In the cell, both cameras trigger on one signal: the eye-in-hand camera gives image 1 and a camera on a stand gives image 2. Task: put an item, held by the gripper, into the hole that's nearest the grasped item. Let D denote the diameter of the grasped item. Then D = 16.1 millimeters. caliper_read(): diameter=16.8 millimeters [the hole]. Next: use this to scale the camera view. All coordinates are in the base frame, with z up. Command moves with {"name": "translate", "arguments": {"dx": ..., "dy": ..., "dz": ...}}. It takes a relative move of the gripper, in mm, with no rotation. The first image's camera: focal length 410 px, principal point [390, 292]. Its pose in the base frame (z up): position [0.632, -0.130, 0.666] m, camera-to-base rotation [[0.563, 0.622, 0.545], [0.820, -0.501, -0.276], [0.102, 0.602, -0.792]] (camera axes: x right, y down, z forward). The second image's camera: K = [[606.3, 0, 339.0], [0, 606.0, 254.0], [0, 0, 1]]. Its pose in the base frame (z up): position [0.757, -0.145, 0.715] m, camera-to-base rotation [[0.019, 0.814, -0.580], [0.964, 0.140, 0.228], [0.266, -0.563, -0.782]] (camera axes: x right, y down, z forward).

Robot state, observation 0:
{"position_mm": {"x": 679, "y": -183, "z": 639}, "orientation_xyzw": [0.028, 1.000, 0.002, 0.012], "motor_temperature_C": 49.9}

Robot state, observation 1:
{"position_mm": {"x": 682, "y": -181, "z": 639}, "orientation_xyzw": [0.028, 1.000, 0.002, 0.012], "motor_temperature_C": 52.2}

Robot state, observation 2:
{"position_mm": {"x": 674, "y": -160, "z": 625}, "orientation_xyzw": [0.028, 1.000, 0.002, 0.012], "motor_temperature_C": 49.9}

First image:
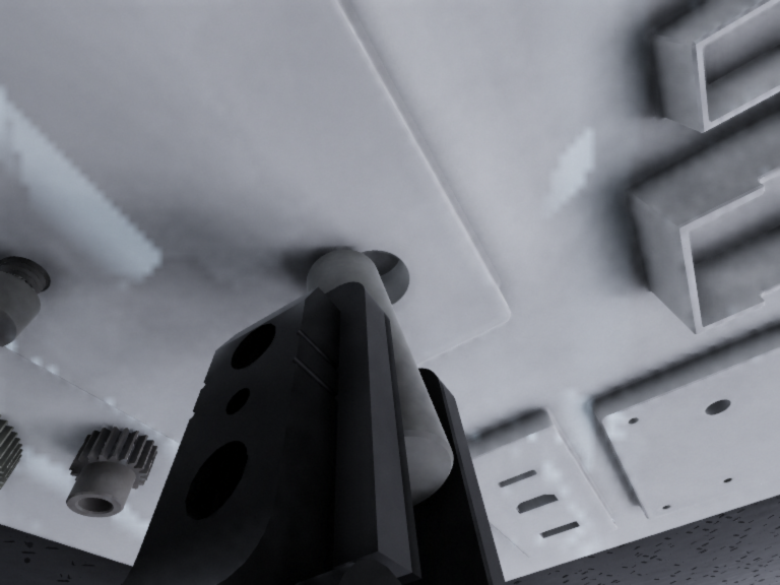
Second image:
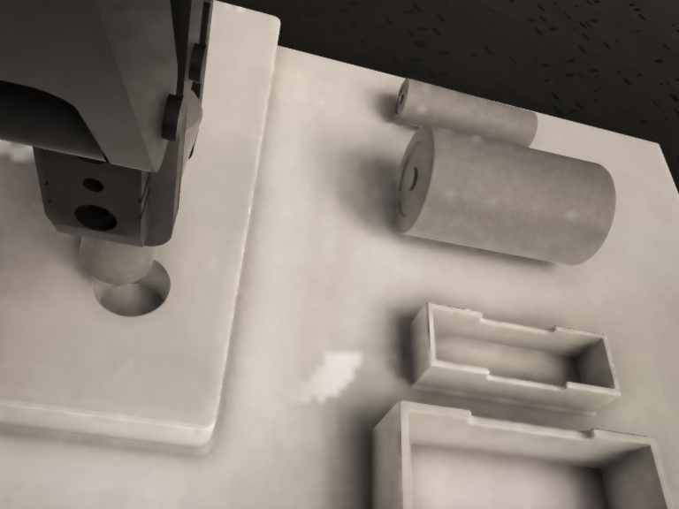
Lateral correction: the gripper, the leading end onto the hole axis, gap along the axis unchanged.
{"name": "translate", "arguments": {"dx": 6, "dy": 4, "dz": 0}}

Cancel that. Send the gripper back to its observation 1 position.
{"name": "translate", "arguments": {"dx": 8, "dy": -21, "dz": 14}}
